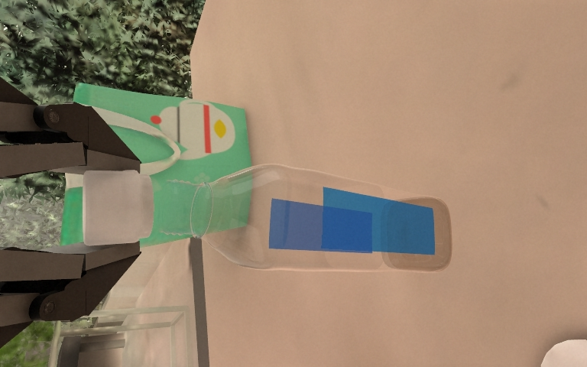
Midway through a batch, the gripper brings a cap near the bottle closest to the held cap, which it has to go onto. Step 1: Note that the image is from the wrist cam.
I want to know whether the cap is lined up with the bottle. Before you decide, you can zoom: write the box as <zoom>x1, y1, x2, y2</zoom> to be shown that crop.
<zoom>70, 130, 210, 270</zoom>
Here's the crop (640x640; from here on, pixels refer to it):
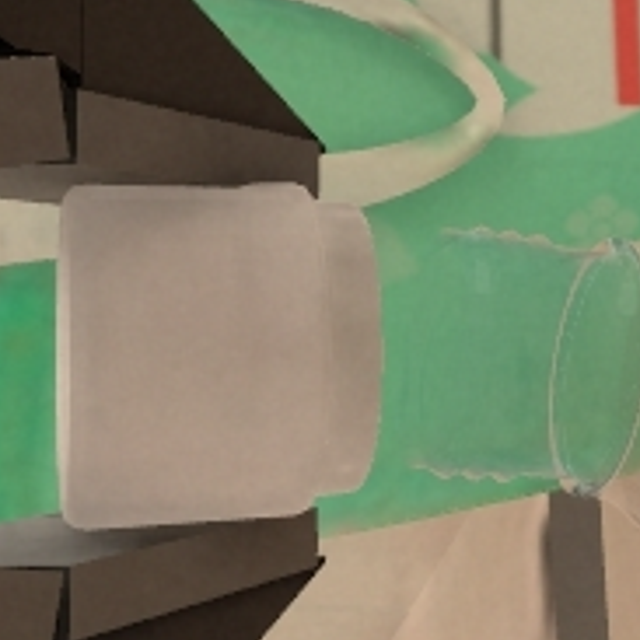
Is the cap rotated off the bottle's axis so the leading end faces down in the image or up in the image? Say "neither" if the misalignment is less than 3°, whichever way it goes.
up
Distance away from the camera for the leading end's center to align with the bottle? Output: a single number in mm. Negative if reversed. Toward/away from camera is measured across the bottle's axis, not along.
2.7
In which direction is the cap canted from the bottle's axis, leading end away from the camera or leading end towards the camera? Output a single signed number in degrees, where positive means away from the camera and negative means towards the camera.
0
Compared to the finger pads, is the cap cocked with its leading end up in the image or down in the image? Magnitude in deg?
up, 1°
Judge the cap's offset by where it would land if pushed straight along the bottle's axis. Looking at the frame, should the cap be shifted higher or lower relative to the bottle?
Higher
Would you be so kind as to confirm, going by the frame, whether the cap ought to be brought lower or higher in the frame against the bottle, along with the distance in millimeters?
Higher, 0.8 mm
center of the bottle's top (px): [448, 349]
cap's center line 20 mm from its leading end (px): [120, 354]
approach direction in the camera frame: [0.82, 0.16, 0.55]
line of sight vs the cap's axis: 79°
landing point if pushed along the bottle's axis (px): [453, 357]
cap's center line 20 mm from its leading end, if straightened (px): [122, 321]
